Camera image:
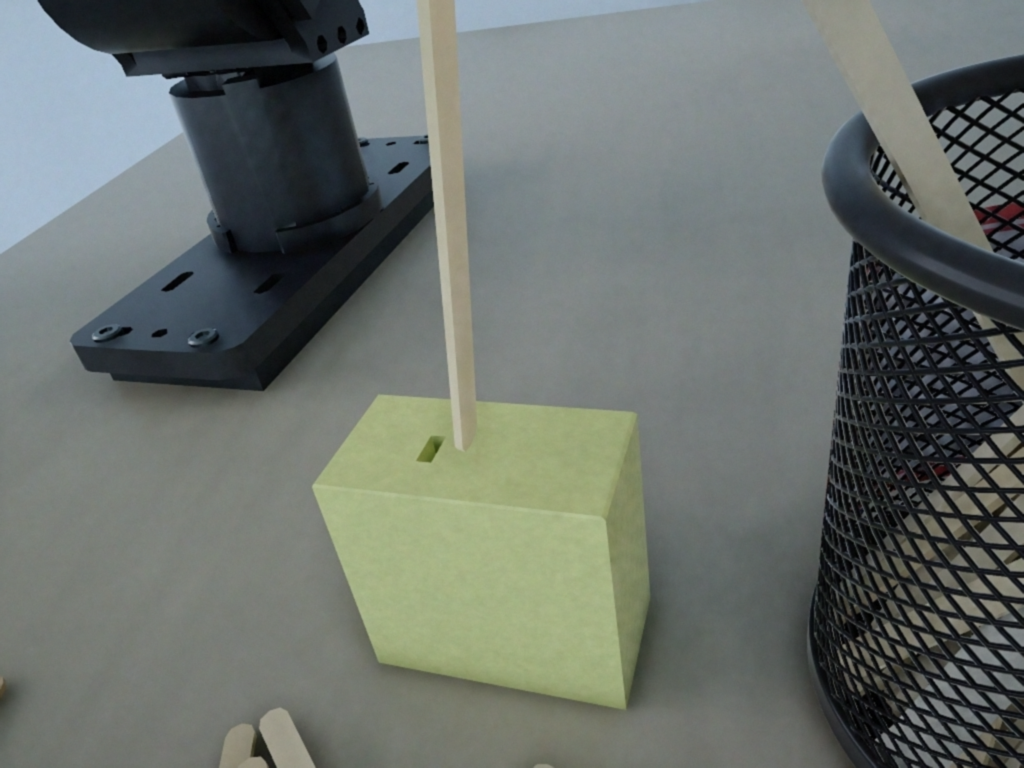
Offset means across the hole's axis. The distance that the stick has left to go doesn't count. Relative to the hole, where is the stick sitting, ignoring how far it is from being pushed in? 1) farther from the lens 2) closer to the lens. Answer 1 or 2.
2
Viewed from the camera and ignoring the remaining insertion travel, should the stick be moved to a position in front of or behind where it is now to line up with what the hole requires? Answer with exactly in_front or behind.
behind
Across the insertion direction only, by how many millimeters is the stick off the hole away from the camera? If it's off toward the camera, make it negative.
-8.1 mm
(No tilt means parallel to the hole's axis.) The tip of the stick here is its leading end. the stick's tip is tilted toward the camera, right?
no
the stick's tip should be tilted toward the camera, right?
yes
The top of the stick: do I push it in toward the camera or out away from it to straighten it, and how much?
Out away from the camera, 13 degrees
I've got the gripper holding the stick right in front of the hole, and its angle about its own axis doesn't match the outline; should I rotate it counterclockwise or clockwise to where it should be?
Rotate it 6° counterclockwise.
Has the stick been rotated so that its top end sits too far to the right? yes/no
yes
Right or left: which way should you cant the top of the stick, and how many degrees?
Left, 5 degrees
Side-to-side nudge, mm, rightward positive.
-6.1 mm
